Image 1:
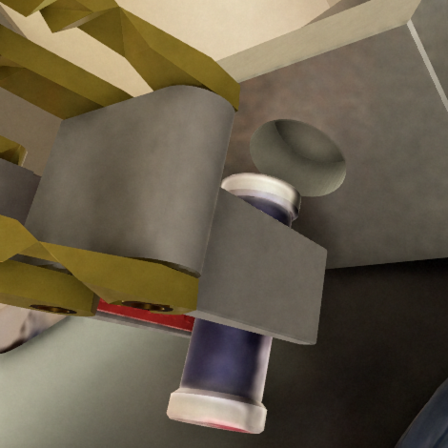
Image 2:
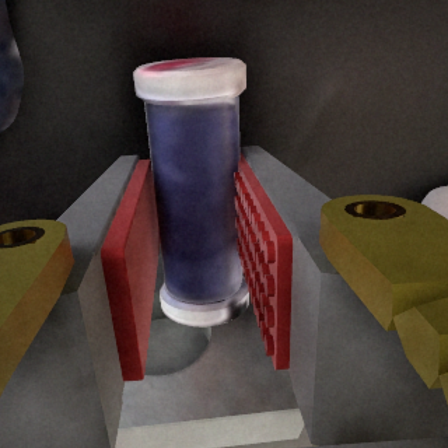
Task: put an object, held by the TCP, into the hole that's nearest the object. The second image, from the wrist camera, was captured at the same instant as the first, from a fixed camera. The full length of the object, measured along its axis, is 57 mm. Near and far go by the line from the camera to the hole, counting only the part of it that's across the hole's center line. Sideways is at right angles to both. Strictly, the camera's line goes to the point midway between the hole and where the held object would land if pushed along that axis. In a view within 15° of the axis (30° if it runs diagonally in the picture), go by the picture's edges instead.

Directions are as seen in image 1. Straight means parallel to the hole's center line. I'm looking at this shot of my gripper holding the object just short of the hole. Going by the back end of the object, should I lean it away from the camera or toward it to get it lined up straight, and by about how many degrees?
Toward the camera, 12°
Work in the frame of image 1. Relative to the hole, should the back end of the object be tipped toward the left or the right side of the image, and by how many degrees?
Toward the left side, 17 degrees
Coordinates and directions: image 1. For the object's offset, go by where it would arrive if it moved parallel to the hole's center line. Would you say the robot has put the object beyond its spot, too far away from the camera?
Yes
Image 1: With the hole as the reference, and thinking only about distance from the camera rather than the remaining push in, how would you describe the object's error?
Further from the camera than the target
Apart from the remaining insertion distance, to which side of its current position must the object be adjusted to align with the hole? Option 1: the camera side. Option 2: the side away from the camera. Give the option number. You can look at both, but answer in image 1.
1
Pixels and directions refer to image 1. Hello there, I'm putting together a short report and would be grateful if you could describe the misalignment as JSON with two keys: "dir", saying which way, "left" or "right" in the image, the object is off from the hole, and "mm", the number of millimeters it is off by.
{"dir": "left", "mm": 3.2}
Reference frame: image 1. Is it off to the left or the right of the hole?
left
